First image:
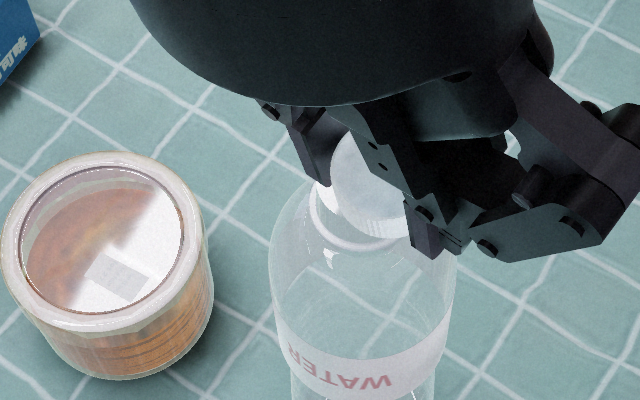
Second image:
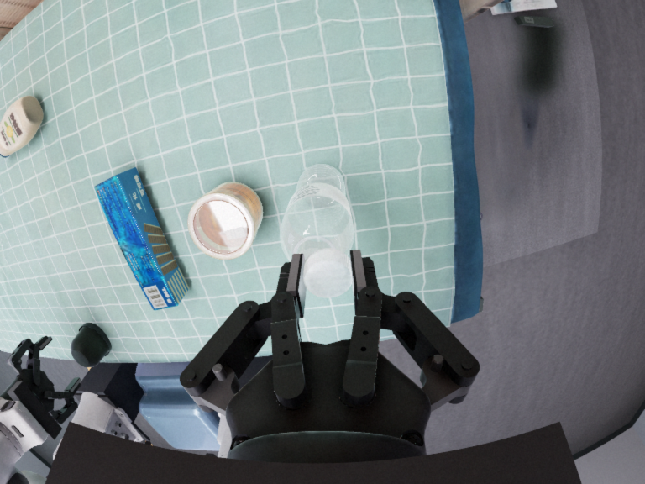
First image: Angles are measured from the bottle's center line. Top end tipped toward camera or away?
toward

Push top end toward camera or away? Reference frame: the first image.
away

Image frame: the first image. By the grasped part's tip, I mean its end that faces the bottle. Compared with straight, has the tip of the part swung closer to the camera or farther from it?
farther

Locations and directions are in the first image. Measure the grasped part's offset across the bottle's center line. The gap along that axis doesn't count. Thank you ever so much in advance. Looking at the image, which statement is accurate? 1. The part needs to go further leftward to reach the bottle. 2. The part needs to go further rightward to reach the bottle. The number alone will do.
1

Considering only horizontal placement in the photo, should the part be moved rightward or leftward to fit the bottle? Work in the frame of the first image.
It should be moved leftward.

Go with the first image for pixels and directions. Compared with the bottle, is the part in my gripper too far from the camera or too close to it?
It's too close to the camera.

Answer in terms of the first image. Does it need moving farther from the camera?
Yes.

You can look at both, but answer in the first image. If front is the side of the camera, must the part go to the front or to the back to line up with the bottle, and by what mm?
To the back, 4.6 mm.

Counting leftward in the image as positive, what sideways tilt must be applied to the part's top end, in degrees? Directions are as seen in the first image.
-5.7°

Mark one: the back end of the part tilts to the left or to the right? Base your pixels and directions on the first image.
left

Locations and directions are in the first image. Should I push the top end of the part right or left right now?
Right
